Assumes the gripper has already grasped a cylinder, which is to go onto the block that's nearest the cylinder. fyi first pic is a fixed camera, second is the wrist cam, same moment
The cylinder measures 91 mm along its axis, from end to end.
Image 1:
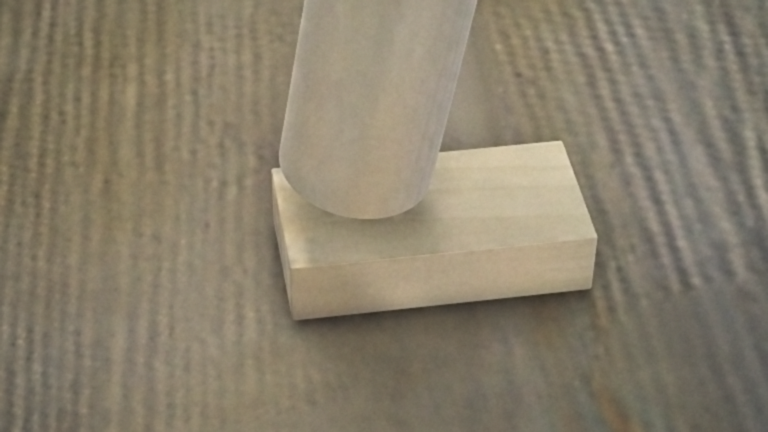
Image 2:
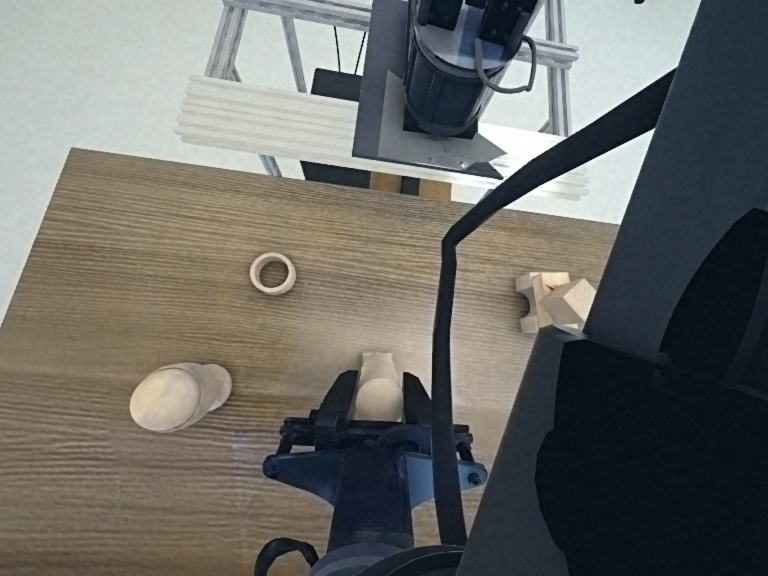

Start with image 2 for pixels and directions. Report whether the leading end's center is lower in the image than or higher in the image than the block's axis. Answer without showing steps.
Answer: Higher
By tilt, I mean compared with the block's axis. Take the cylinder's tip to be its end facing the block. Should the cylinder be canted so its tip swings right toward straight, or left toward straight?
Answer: Left
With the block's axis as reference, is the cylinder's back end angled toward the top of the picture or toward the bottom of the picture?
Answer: Down
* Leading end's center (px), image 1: (355, 163)
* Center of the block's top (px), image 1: (431, 201)
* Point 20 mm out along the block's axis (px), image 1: (434, 122)
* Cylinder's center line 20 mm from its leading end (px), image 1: (372, 85)
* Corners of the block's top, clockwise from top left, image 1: (270, 167), (562, 139), (599, 237), (288, 269)
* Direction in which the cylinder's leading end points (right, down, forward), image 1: [-0.16, 0.70, 0.70]
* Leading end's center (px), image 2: (378, 369)
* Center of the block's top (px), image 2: (376, 384)
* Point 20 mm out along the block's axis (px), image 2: (378, 387)
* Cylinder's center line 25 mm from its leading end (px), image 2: (378, 376)
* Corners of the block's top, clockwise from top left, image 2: (362, 351), (392, 352), (390, 418), (358, 418)
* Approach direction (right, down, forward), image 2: [-0.10, 0.20, 0.97]
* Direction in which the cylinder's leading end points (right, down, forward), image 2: [-0.03, 0.07, 1.00]
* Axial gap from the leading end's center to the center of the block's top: 1.14 cm
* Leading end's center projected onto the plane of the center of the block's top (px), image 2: (377, 368)
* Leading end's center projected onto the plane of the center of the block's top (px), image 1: (355, 207)
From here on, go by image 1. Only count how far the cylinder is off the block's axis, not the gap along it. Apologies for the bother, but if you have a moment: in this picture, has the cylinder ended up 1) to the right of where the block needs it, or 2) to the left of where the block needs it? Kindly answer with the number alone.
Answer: 2
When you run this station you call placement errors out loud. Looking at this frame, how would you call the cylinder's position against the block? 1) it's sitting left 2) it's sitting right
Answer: 1
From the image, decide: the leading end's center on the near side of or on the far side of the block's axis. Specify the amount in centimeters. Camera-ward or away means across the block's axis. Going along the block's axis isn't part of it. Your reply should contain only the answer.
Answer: Near side, 0.23 cm
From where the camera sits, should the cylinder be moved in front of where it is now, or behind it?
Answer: behind
